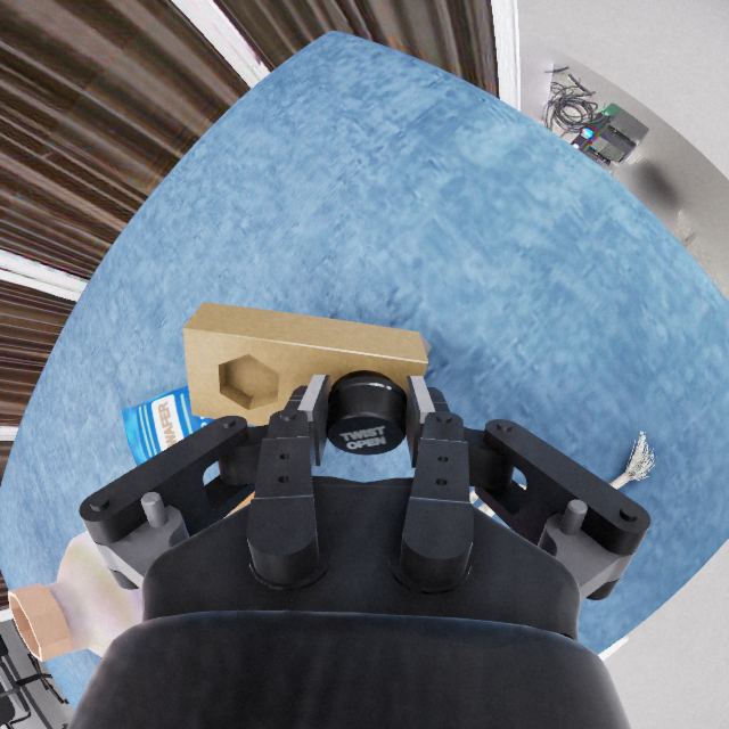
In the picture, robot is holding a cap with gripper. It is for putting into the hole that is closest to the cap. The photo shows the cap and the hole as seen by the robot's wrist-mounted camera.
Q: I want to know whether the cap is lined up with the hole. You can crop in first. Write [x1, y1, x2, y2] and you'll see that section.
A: [270, 280, 450, 460]
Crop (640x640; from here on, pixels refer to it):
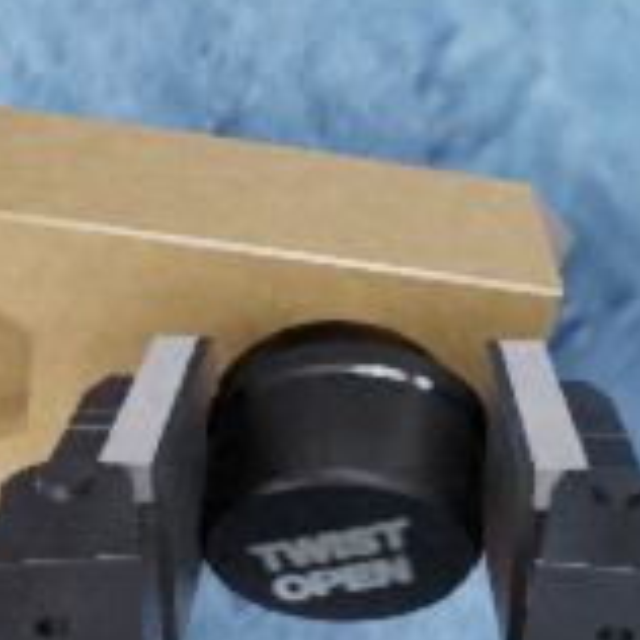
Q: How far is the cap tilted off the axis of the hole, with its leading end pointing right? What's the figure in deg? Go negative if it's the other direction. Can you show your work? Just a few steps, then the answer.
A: Leading end at (347, 433)
10 mm back along its center line: (345, 505)
If it were straight, that would be at (351, 491)
The difference has a component of 6.5 px left
At about 9.06 px/mm, that's 6.5 / 9.06 = 0.7 mm
Its back end leans asin(0.7 / 10) = 4° that way, so its leading end points right
Final answer: 4
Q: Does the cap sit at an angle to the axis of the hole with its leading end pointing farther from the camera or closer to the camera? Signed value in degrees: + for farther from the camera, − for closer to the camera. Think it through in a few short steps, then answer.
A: Leading end at (347, 433)
10 mm back along its center line: (345, 505)
If it were straight, that would be at (351, 491)
The difference has a component of 16.3 px farther from the camera
At about 6.67 px/mm, that's 16.3 / 6.67 = 2.4 mm
Its back end leans asin(2.4 / 10) = 14° that way, so its leading end points closer to the camera
Final answer: -14
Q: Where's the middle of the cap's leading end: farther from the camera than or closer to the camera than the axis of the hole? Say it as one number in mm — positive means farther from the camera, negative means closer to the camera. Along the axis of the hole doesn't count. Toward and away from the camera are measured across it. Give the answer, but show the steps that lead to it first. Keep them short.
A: Leading end at (347, 433), hole at (334, 423)
Gap along the axis ≈ 18.8 mm
Pushed straight in, it lands at (341, 339)
Its miss has a component of 83.5 px closer to the camera
Scale that way ≈ 6.11 px/mm
Offset = 83.5 / 6.11 = 13.7 mm
Final answer: -13.7
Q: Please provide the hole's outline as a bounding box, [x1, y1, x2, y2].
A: [208, 320, 459, 515]
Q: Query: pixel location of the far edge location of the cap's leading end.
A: (354, 510)
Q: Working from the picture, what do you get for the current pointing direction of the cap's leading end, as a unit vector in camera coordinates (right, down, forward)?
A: [0.03, -0.74, 0.67]
